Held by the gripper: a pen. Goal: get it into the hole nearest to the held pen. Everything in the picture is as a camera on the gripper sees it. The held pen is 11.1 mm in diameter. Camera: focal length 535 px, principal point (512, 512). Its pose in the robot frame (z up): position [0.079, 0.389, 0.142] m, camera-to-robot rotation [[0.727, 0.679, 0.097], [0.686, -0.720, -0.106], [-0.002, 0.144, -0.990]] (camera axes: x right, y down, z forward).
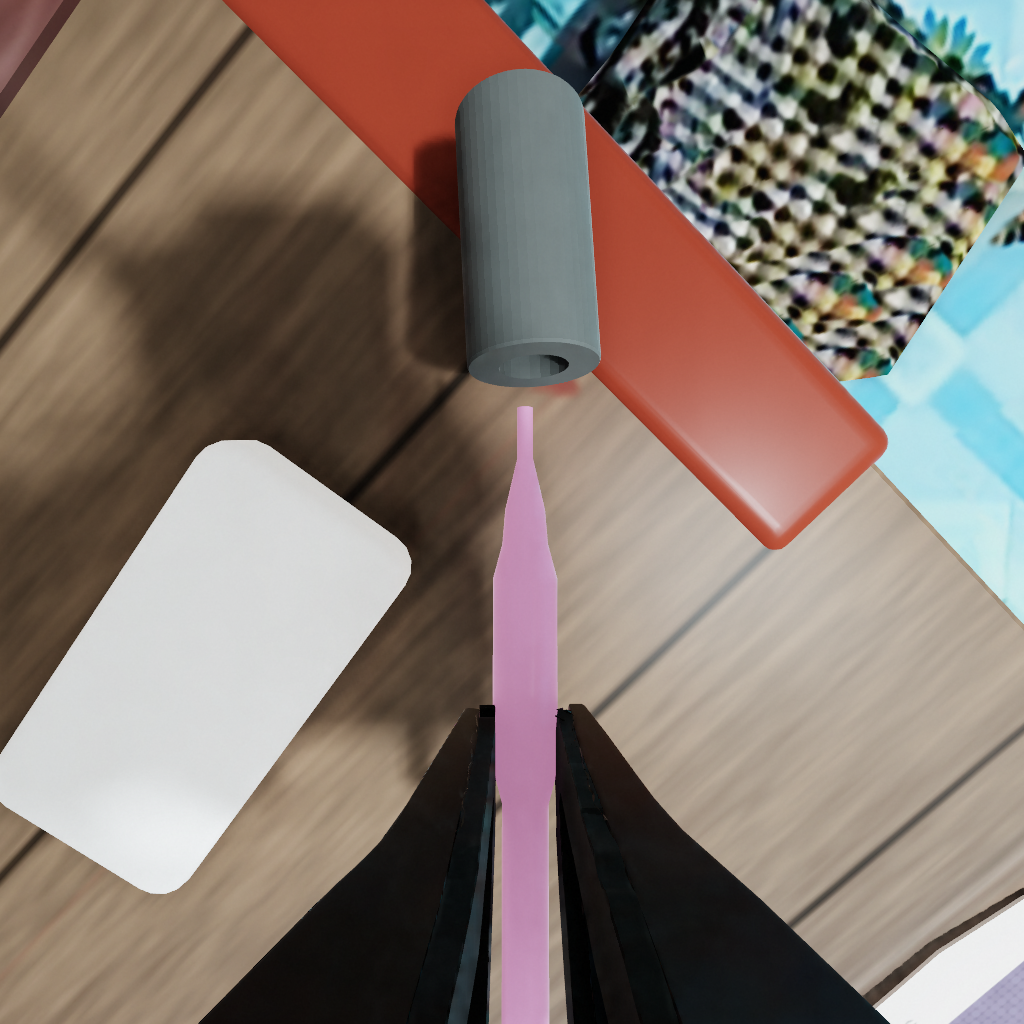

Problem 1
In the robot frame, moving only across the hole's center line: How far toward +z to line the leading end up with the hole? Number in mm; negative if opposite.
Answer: -4.6
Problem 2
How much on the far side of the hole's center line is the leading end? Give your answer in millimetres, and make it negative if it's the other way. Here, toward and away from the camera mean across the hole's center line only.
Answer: -4.8
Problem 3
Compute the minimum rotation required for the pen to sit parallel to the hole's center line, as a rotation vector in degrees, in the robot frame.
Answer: [-1, 0, 3]
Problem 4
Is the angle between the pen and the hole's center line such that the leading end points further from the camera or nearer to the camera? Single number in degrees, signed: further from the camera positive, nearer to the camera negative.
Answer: -1
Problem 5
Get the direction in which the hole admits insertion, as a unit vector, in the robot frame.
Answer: [-0.71, 0.67, -0.21]
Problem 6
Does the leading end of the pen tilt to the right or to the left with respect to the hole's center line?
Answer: right
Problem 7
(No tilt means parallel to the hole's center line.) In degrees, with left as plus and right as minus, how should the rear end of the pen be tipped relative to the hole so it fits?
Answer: -3°
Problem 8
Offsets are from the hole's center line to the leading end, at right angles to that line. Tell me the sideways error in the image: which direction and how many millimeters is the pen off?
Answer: Left, 2.0 mm
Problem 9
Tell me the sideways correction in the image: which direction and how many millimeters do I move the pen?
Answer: Right, 2.0 mm
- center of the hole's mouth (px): (533, 367)
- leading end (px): (525, 408)
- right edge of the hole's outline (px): (569, 364)
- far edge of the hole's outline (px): (534, 378)
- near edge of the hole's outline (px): (533, 354)
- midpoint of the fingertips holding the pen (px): (525, 735)
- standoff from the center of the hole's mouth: 8.9 mm
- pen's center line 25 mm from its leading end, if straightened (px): (533, 549)
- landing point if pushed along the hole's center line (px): (522, 359)
